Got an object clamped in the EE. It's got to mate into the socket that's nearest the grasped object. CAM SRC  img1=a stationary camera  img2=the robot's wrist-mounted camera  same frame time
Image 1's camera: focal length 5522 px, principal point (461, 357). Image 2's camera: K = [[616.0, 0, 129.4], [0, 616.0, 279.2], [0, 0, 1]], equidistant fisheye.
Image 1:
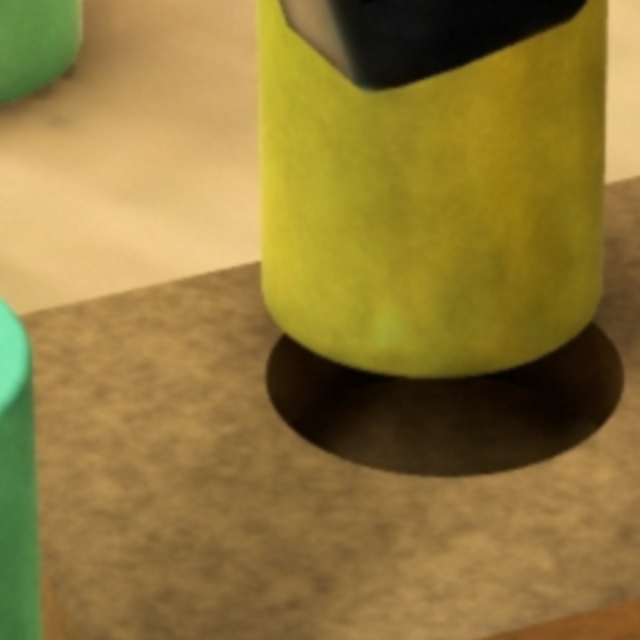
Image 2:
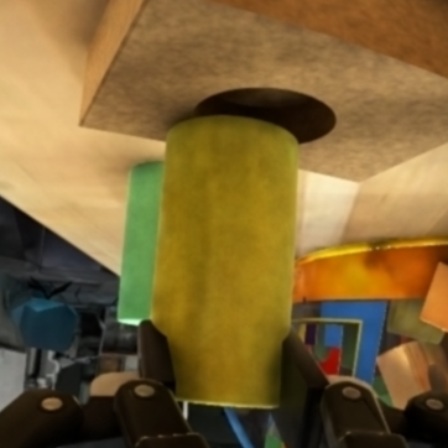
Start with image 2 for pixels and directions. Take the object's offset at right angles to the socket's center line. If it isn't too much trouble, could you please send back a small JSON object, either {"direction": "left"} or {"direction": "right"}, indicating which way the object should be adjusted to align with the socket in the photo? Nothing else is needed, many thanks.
{"direction": "right"}
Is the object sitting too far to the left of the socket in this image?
Yes
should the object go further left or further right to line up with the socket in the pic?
further right
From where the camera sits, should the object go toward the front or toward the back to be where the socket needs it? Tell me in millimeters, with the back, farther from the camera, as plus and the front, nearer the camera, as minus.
-9.8 mm
